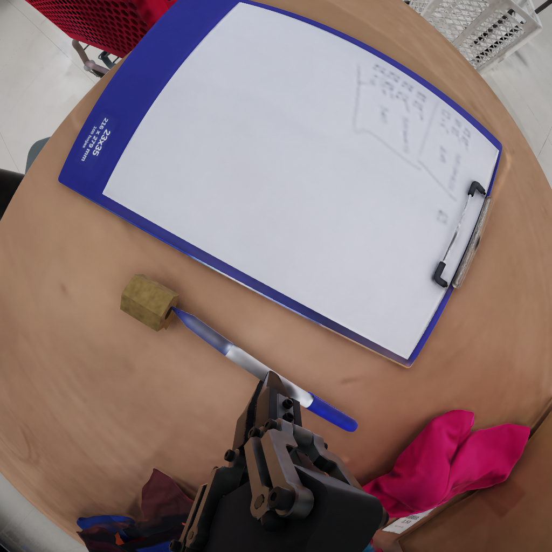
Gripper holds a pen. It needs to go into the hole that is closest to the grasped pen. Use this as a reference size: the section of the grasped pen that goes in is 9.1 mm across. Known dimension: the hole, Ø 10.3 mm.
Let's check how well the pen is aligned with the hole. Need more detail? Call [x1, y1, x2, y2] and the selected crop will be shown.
[130, 260, 230, 360]
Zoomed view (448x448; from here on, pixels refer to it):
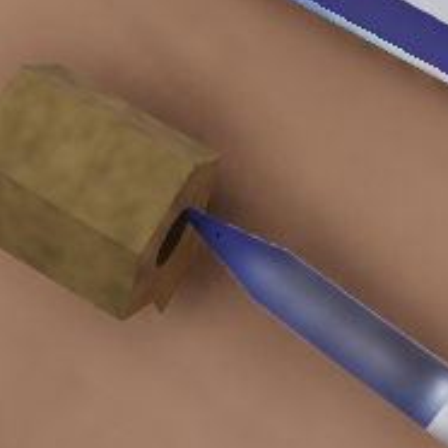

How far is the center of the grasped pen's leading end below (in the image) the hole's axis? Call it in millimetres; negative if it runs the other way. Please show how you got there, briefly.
Leading end at x=186, y=210, hole at x=173, y=237
Gap along the axis ≈ 0.4 mm
Pushed straight in, it lands at x=183, y=208
Its miss has a component of 30.1 px toward the top of the picture
Scale that way ≈ 6.62 px/mm
Offset = 30.1 / 6.62 = 4.5 mm
=> -4.5

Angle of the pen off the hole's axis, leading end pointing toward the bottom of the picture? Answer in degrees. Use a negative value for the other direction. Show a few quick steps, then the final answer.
Leading end at x=186, y=210
30 mm back along its center line: x=346, y=332
If it were straight, that would be at x=362, y=306
The difference has a component of 30.2 px toward the bottom of the picture
At about 6.74 px/mm, that's 30.2 / 6.74 = 4.5 mm
Its rear end leans asin(4.5 / 30) = 9° that way, so its leading end points toward the top of the picture
=> -9
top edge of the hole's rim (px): x=189, y=207
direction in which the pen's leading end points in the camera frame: [-0.81, -0.59, -0.04]
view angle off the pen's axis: 79°
